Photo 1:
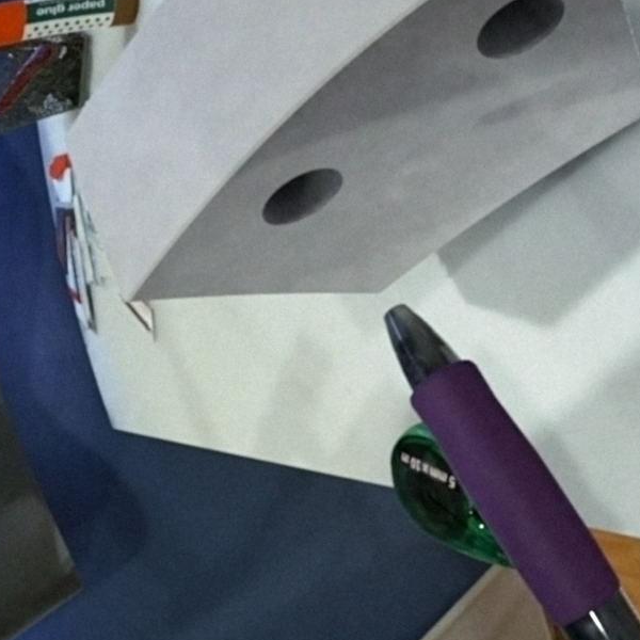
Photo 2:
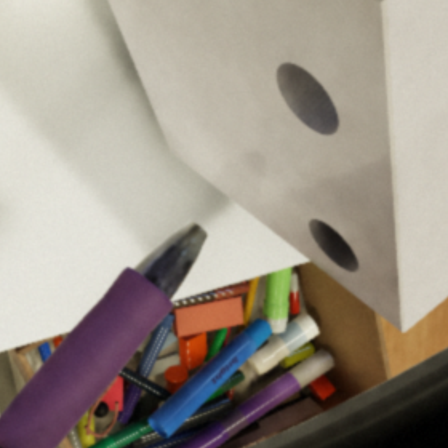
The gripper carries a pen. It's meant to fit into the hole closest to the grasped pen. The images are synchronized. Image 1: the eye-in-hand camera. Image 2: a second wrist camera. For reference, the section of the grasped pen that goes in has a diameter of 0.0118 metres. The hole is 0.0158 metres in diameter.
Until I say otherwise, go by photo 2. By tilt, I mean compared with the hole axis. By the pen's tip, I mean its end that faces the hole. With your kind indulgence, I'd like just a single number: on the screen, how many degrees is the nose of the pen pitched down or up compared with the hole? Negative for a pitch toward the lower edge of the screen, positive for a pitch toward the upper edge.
+10°

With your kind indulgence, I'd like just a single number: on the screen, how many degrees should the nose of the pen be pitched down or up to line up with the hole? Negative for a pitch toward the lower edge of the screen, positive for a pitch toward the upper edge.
-10°

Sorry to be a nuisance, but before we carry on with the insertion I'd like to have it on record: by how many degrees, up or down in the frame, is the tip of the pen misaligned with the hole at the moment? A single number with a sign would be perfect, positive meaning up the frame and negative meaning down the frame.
+10°

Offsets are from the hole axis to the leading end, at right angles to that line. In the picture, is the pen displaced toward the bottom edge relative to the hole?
Yes

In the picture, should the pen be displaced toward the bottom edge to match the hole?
No

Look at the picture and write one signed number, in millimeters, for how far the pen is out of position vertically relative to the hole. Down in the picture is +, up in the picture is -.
+5.2 mm

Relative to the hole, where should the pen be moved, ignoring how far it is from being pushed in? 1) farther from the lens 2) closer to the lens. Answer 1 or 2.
2

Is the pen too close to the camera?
No.
